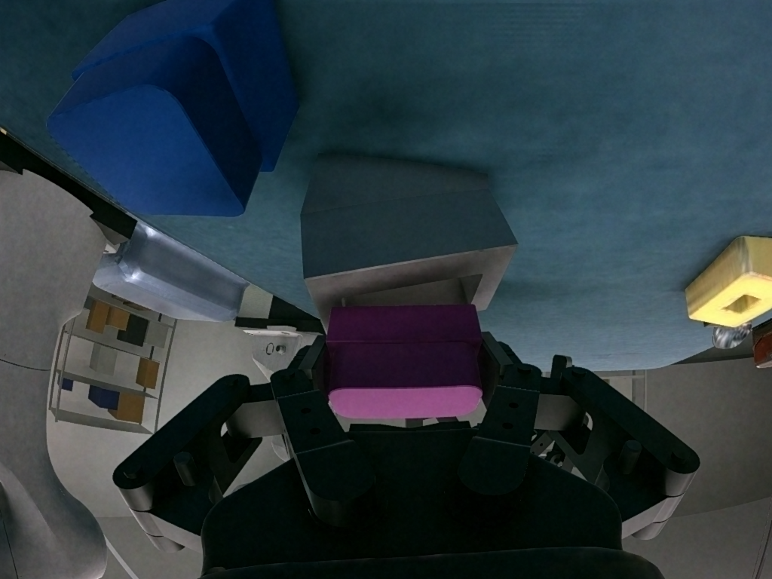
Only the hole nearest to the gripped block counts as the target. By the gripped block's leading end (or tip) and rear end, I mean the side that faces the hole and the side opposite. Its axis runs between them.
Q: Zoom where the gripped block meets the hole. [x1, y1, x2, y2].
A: [240, 210, 520, 490]
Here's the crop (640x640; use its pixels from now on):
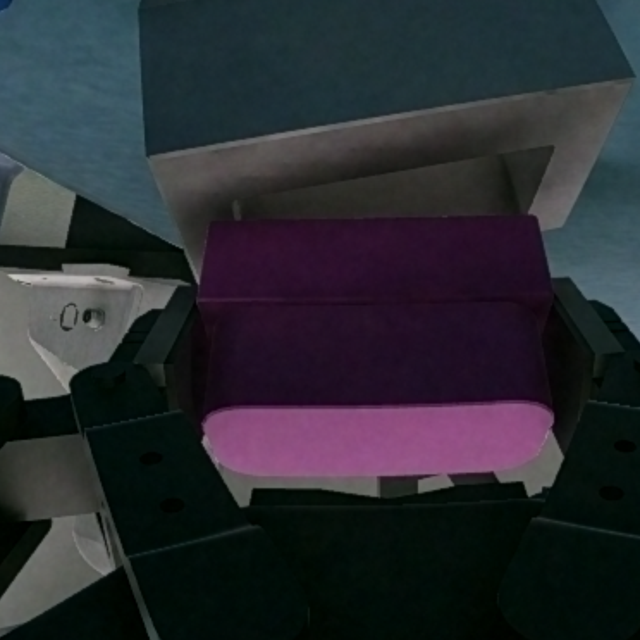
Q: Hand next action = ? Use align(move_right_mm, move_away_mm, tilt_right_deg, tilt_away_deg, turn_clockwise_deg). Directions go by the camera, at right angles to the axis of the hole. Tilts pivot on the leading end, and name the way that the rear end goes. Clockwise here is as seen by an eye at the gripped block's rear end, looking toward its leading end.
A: align(6.9, -1.0, 9, 16, 0)
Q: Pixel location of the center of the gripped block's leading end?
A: [373, 268]
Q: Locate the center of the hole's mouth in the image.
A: [394, 213]
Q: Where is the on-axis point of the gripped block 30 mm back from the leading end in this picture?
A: [377, 400]
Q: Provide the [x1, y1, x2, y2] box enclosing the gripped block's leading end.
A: [207, 212, 539, 314]
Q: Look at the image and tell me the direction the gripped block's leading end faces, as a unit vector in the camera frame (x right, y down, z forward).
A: [0.01, -0.71, 0.71]
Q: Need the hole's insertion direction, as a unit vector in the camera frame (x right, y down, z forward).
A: [-0.19, -0.84, 0.51]
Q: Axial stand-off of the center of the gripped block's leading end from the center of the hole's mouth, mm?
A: 10.4 mm
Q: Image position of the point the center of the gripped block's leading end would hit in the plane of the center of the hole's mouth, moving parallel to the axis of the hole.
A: [362, 223]
